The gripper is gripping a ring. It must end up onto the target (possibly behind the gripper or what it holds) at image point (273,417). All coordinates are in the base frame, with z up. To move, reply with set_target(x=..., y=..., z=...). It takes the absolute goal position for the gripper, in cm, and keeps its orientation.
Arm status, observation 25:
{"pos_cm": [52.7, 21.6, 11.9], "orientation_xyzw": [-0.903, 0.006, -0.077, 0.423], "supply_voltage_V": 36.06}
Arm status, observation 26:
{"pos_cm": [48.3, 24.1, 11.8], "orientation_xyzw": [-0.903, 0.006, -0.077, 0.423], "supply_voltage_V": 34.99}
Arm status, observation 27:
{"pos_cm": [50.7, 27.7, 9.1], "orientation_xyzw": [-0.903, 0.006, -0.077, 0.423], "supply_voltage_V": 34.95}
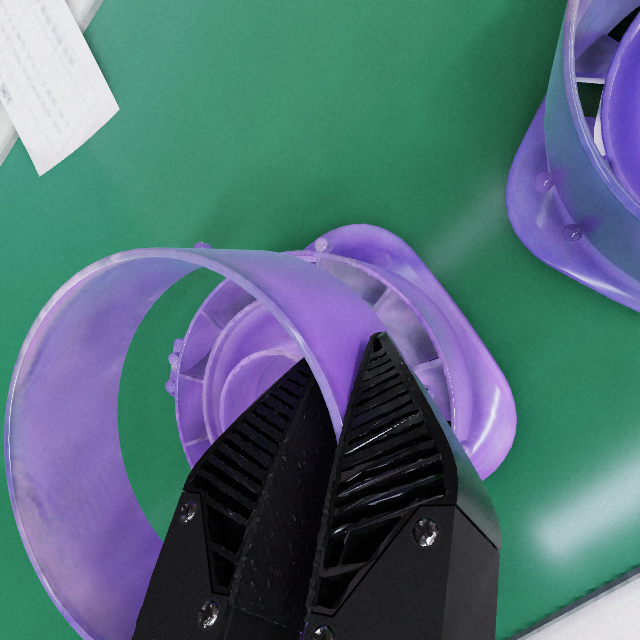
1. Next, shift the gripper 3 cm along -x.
set_target(x=47.7, y=27.7, z=9.1)
